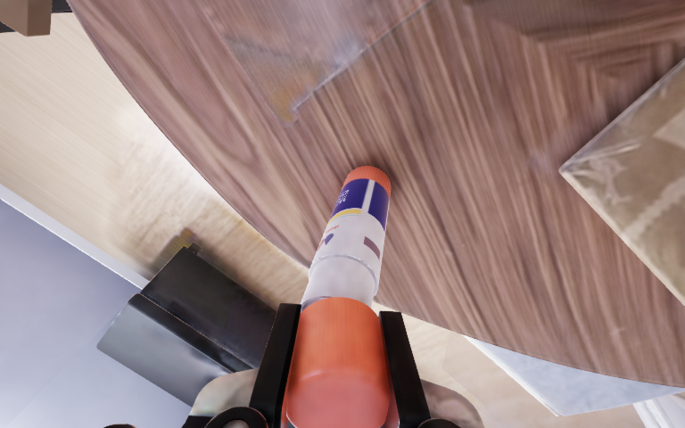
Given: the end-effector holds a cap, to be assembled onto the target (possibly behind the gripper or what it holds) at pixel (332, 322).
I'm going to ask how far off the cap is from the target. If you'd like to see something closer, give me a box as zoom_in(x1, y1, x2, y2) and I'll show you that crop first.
zoom_in(260, 238, 450, 428)
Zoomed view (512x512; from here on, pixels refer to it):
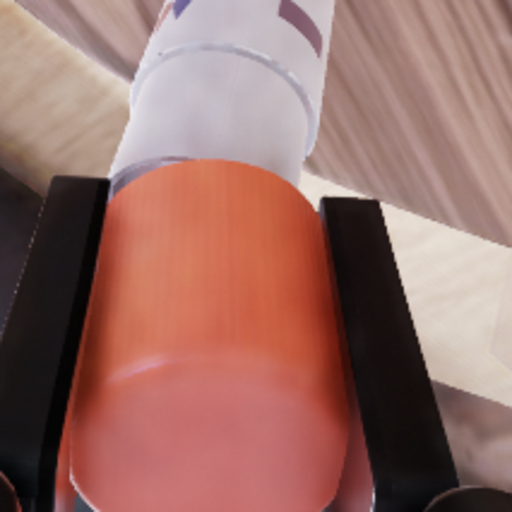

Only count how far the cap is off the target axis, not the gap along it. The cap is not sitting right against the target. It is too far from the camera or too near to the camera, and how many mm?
Too near to the camera, by 2.8 mm.

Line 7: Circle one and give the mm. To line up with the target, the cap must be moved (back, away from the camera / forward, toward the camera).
Back, away from the camera, 2.8 mm

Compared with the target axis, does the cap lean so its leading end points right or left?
Left

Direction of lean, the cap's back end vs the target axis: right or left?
Right

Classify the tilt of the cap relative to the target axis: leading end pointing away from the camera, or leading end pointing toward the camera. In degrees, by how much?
Away, 8.9°
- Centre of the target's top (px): x=193, y=227
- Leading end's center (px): x=209, y=250
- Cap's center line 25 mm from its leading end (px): x=209, y=458
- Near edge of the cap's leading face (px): x=229, y=158
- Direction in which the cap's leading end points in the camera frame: [-0.01, -0.42, 0.91]
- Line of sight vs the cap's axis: 44.5°
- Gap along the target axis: 4.7 mm
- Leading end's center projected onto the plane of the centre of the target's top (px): x=217, y=218
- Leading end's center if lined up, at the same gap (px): x=184, y=259
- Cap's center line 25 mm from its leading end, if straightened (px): x=156, y=473
